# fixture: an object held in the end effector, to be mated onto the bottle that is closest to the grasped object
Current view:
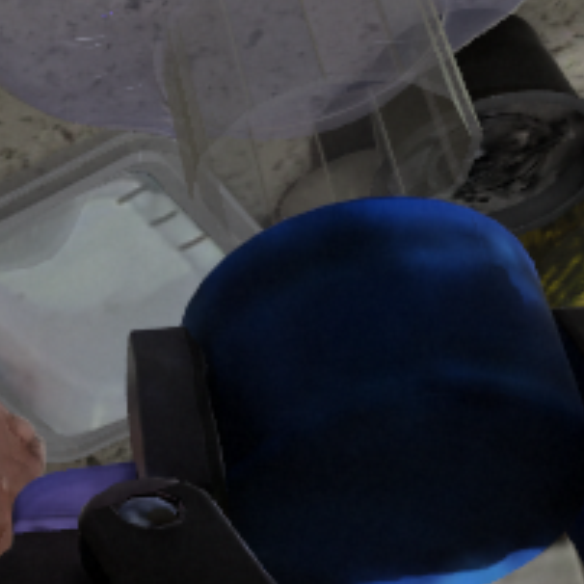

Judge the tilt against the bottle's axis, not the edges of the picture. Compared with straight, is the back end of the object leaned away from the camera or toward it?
Toward the camera
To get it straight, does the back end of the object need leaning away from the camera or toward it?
Away from the camera
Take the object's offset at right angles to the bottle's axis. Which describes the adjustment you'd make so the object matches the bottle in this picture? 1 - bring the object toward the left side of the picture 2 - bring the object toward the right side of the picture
2
